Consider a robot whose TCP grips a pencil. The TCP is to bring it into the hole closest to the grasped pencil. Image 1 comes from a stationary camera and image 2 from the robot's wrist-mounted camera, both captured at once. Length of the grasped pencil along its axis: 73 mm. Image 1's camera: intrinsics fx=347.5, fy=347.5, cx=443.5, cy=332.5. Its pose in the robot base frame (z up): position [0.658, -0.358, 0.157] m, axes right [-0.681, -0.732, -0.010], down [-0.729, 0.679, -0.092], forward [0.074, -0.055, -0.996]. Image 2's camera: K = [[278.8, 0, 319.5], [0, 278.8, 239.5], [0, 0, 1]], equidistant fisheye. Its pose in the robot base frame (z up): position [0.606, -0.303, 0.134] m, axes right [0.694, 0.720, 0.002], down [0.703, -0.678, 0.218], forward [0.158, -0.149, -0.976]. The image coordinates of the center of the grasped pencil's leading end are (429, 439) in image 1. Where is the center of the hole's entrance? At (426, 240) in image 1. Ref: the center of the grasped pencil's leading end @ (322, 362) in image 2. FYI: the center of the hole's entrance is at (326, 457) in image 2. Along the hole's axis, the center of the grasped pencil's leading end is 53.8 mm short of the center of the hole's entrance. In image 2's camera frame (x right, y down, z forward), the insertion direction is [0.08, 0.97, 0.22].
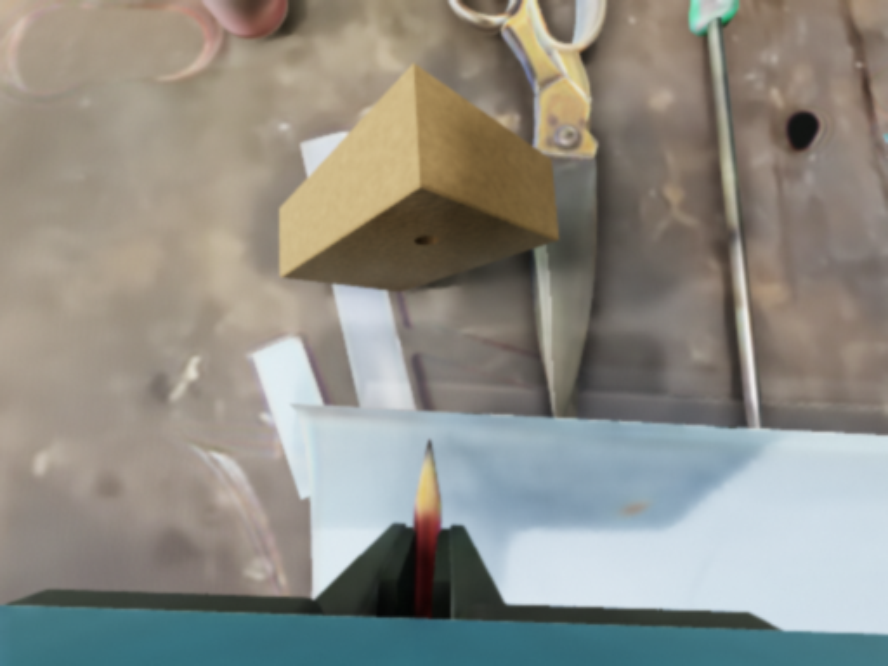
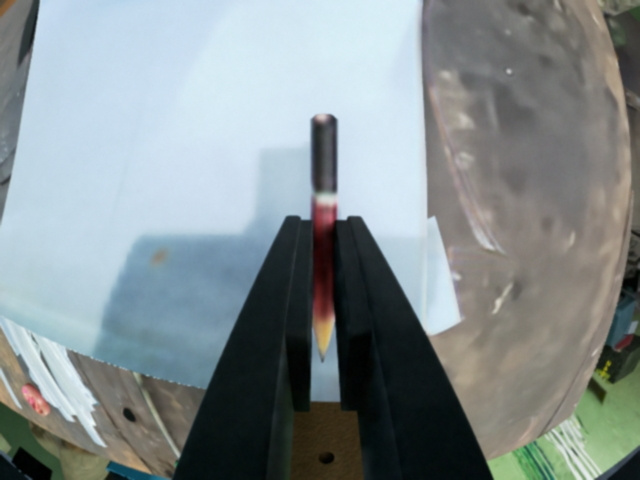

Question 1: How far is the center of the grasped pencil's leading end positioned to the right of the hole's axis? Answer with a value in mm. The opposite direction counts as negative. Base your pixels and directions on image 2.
2.3
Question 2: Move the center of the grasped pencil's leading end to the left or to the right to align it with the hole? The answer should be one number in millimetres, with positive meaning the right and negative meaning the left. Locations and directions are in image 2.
-2.3
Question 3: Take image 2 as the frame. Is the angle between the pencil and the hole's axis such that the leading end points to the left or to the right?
left
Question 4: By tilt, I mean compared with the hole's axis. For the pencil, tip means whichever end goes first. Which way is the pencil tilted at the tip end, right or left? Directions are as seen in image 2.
Left
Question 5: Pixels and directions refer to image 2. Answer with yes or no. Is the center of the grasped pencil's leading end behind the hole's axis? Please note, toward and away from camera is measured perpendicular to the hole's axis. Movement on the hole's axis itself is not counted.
yes
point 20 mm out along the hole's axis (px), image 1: (430, 312)
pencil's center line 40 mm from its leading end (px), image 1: (425, 598)
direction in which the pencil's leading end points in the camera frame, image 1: [0.02, -1.00, 0.09]
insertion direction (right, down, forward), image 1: [-0.06, -0.99, 0.09]
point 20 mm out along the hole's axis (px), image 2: (323, 431)
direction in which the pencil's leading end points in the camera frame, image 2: [-0.01, 0.98, 0.21]
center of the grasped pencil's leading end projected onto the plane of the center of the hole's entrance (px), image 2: (331, 454)
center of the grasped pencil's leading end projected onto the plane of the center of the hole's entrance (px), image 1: (419, 243)
